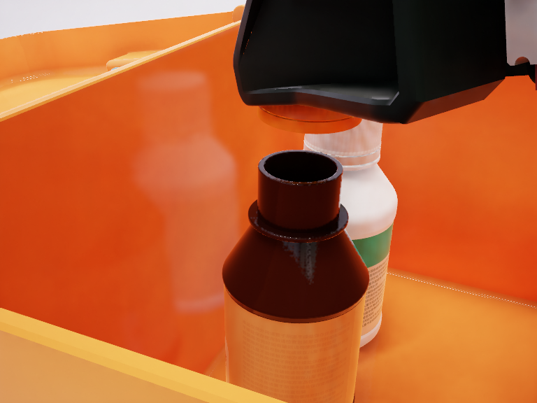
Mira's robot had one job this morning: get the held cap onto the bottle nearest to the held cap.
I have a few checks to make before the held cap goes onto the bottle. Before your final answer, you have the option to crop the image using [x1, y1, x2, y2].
[220, 50, 380, 210]
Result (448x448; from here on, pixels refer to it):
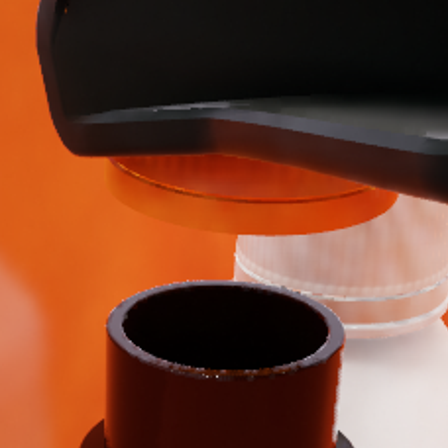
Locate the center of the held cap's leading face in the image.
x=250, y=182
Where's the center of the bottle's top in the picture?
x=225, y=325
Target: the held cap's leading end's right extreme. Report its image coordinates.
x=398, y=190
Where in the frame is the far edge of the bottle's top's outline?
x=228, y=278
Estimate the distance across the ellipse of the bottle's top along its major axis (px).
241 px
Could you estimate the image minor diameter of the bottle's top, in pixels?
97 px
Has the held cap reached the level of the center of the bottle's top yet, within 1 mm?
No
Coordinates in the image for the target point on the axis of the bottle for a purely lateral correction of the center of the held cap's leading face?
x=231, y=201
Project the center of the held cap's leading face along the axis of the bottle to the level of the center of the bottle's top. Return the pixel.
x=244, y=303
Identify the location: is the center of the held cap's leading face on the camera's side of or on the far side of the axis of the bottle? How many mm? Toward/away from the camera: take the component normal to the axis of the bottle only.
Far side, 5.7 mm
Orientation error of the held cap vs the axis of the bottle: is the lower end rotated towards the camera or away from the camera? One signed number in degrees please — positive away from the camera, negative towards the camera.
1
